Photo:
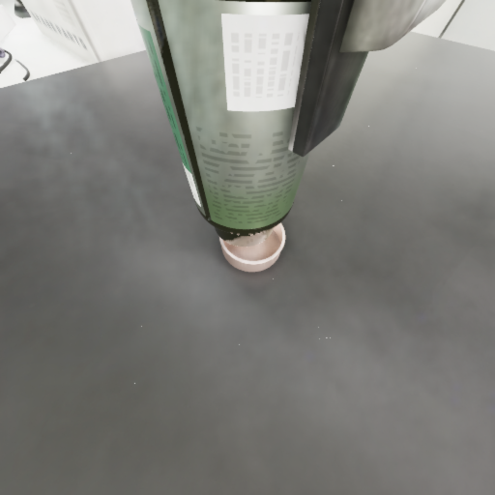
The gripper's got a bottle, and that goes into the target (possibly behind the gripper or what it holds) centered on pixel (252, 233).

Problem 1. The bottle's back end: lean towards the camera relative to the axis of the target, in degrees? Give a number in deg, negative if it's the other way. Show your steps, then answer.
Leading end at [244, 220]
50 mm back along its center line: [244, 164]
If it were straight, that would be at [245, 165]
The difference has a component of 1.1 px farther from the camera
At about 1.19 px/mm, that's 1.1 / 1.19 = 0.9 mm
Its back end leans asin(0.9 / 50) = 1° that way, so its leading end points closer to the camera
So: -1

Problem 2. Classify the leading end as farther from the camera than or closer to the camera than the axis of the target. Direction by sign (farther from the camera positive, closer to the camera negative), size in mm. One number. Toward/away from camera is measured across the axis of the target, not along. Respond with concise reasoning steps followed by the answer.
Leading end at [244, 220], target at [252, 233]
Gap along the axis ≈ 6.7 mm
Pushed straight in, it lands at [244, 225]
Its miss has a component of 7.1 px farther from the camera
Scale that way ≈ 1.01 px/mm
Offset = 7.1 / 1.01 = 7.0 mm
So: 7.0

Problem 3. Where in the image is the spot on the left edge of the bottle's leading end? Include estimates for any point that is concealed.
[214, 219]

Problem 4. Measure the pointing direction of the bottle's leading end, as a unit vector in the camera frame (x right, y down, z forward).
[-0.02, 0.50, 0.87]
